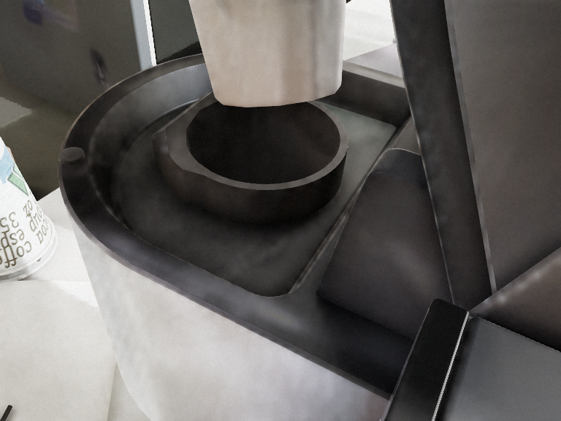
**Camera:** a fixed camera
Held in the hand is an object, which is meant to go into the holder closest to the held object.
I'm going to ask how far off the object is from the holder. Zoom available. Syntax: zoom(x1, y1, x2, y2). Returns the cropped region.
zoom(120, 0, 460, 340)
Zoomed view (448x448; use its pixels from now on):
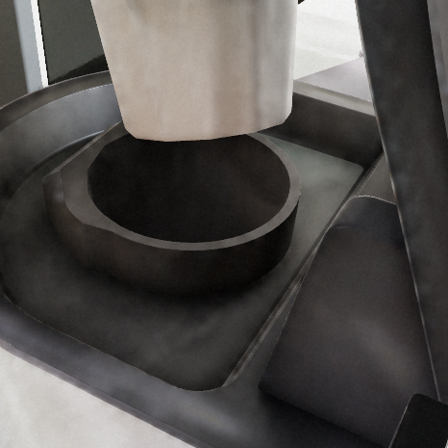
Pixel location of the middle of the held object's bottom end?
[208, 124]
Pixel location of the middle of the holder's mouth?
[189, 177]
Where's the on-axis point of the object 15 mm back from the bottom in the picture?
[201, 54]
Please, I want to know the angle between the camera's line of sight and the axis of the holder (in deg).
56 degrees
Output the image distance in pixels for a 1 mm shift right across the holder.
4.4
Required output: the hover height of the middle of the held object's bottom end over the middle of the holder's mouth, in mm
9.2 mm
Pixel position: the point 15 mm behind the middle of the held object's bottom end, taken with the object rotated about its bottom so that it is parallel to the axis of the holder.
[211, 60]
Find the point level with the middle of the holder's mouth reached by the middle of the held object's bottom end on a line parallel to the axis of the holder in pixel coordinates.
[206, 158]
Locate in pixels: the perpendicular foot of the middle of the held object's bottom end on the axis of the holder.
[190, 141]
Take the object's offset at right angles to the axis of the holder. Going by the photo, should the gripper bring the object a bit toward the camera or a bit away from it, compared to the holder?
A bit toward the camera, 8.0 mm.
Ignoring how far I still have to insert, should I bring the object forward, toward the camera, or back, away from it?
I should bring it forward.
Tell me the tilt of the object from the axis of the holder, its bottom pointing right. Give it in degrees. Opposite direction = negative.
8
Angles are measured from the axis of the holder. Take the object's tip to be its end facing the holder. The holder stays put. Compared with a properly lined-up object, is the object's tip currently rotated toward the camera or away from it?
The tip is rotated 20° toward the camera.
